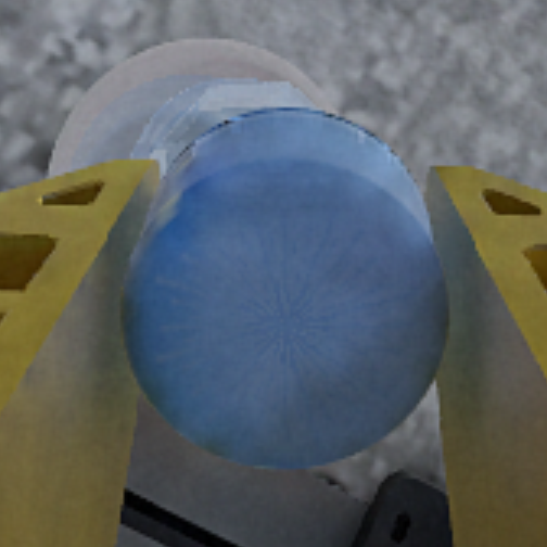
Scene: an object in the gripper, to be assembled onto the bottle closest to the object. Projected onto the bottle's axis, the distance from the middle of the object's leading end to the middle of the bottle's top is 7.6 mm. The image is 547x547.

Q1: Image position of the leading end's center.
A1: (288, 241)
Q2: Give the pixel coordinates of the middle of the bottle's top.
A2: (259, 182)
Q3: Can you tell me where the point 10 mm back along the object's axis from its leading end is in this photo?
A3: (286, 281)
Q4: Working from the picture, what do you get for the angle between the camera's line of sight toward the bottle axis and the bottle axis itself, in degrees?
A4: 10
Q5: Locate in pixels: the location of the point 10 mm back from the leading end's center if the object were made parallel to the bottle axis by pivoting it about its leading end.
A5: (308, 245)
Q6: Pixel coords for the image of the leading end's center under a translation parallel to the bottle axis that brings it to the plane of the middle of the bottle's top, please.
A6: (275, 238)
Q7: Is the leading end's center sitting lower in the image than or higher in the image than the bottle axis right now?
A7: Lower
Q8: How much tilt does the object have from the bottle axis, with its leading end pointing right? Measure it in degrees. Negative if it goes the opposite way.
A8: 12
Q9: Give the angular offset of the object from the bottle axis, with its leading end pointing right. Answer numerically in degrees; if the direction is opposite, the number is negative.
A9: 12
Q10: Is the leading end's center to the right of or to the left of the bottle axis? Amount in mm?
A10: 2.1 mm right
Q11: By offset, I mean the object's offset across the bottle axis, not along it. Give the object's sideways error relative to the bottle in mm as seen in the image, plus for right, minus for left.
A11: +2.1 mm
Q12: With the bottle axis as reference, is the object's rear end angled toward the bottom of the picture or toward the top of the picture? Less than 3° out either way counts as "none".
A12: Down
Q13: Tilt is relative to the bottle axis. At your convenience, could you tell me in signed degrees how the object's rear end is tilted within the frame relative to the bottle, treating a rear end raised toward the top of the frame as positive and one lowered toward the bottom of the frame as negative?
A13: -21°
